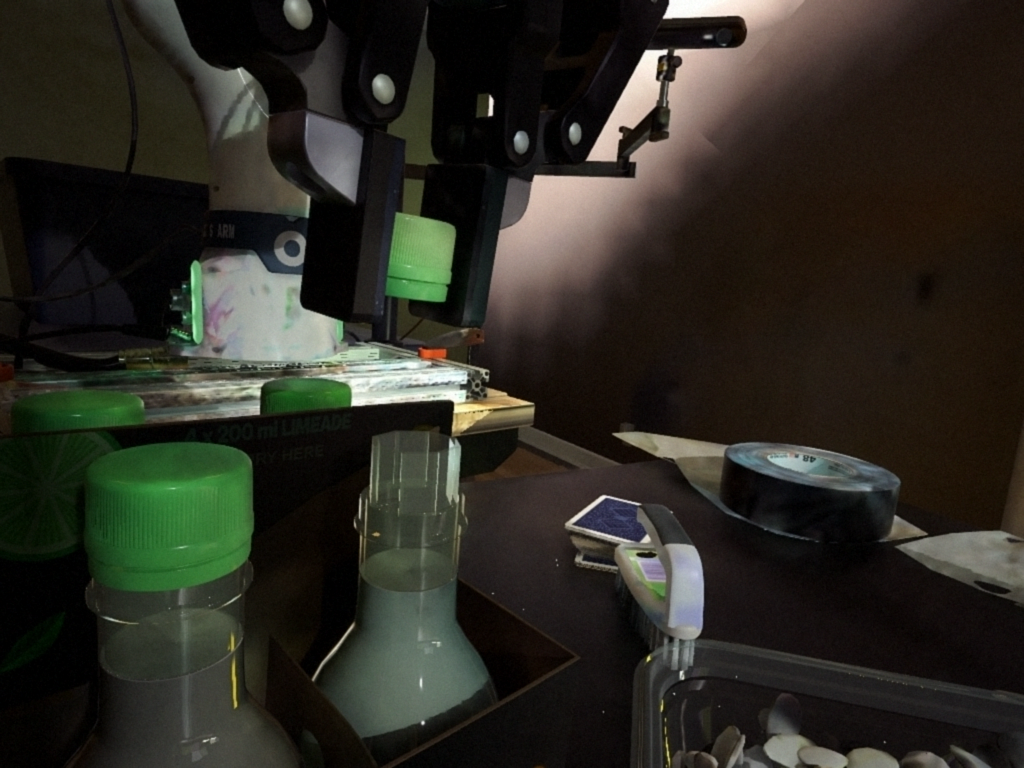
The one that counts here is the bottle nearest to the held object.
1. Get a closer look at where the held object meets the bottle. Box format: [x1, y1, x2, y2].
[260, 190, 580, 510]
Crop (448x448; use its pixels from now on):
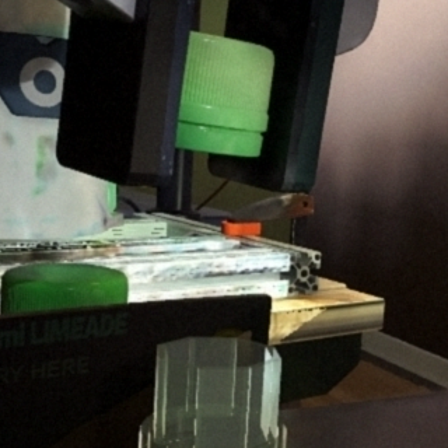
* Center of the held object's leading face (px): (185, 144)
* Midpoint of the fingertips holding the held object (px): (189, 180)
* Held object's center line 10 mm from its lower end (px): (193, 84)
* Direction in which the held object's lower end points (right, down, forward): [-0.16, 0.97, 0.17]
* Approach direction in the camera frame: [-0.08, 0.98, 0.17]
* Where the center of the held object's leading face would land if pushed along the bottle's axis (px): (176, 333)

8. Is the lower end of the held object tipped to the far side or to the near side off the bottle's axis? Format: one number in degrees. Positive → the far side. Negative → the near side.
1

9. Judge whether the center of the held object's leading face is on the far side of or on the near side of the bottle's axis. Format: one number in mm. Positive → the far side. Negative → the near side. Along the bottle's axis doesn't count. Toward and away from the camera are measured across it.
11.4

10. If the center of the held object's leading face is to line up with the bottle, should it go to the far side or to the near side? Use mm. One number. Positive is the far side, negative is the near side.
-11.4
